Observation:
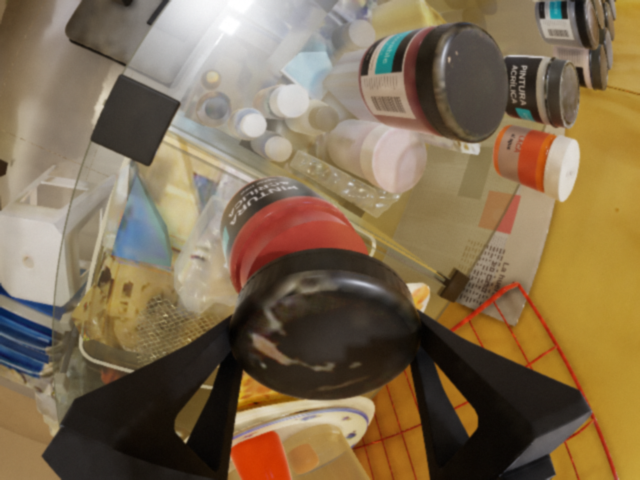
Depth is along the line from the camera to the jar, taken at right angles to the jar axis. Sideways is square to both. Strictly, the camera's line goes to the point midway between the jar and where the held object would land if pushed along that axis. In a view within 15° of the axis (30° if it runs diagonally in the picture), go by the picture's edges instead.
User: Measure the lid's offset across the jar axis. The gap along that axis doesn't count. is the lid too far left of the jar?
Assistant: yes
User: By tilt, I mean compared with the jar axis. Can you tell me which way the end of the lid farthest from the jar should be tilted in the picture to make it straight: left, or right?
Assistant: Right
